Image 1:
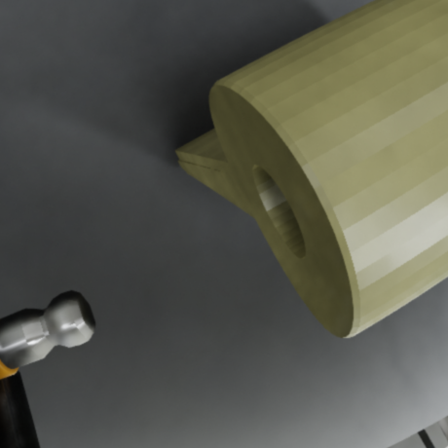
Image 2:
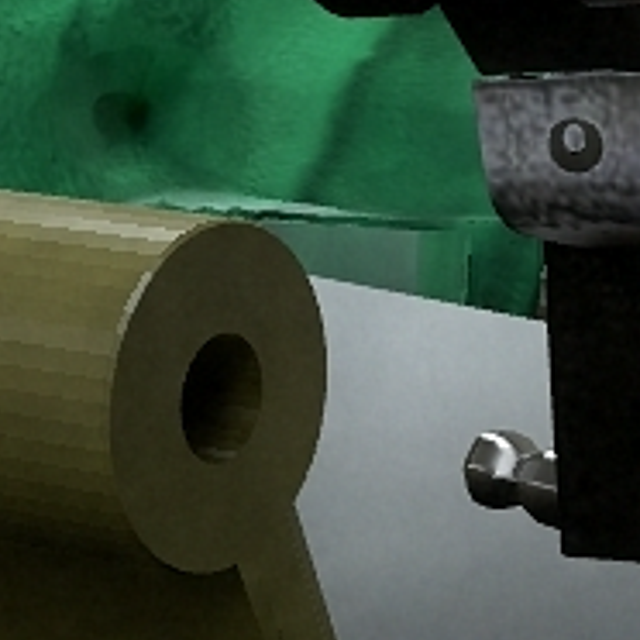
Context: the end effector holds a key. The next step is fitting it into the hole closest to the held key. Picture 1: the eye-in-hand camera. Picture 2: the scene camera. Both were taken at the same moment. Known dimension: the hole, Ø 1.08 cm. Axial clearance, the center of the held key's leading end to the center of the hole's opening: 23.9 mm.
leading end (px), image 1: [87, 312]
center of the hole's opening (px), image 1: [278, 212]
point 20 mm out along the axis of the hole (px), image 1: [114, 300]
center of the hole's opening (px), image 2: [222, 398]
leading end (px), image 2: [479, 463]
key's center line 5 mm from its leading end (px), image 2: [531, 478]
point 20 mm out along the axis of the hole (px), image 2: [423, 429]
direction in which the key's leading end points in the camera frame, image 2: [-0.79, -0.23, 0.57]
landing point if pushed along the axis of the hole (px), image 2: [238, 424]
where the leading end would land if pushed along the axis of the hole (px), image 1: [272, 213]

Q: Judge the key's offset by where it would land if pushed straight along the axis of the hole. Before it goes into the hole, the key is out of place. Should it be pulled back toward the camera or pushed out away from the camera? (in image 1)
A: Pulled back

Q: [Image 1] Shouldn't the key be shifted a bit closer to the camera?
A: Yes

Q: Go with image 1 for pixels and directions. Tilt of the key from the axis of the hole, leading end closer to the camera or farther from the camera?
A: closer

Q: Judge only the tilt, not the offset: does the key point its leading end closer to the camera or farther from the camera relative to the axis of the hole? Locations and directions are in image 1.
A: closer

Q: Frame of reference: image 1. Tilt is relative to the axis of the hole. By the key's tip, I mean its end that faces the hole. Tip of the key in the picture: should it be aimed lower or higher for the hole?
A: higher

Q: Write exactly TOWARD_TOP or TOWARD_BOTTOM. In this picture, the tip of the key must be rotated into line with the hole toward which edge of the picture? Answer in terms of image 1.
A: TOWARD_TOP

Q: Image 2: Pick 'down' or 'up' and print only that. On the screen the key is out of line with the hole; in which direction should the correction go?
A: up

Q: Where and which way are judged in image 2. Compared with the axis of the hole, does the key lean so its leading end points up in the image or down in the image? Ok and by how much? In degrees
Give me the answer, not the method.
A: up, 6°

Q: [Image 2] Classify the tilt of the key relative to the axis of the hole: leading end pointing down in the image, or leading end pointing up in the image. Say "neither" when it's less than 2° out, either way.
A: up
